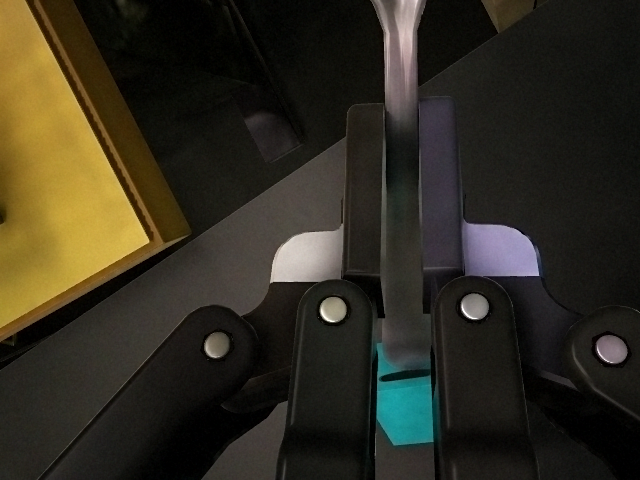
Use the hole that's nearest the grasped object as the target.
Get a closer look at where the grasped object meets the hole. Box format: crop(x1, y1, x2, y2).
crop(300, 270, 460, 430)
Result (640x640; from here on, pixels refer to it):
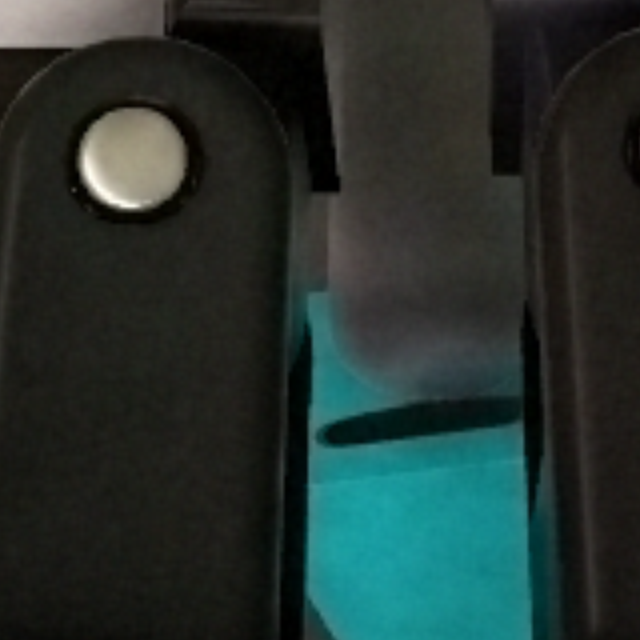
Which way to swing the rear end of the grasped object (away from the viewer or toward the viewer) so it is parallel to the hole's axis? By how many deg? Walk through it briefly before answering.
Leading end at [433, 392]
30 mm back along its center line: [421, 168]
If it were straight, that would be at [309, 154]
The difference has a component of 52.5 px toward the viewer
At about 10.53 px/mm, that's 52.5 / 10.53 = 5.0 mm
Its rear end leans asin(5.0 / 30) = 10° that way, so its leading end points away from the viewer
=> Away, 10°
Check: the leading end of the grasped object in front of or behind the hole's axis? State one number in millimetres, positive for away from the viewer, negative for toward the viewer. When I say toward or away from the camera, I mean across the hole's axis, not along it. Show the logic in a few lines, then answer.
Leading end at [433, 392], hole at [422, 419]
Gap along the axis ≈ 3.2 mm
Pushed straight in, it lands at [445, 415]
Its miss has a component of 6.7 px toward the viewer
Scale that way ≈ 10.36 px/mm
Offset = 6.7 / 10.36 = 0.6 mm
=> -0.6
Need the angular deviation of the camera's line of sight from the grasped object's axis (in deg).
31°
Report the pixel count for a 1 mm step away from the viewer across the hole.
10.3
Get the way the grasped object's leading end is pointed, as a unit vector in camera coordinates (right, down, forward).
[0.13, 0.67, 0.73]
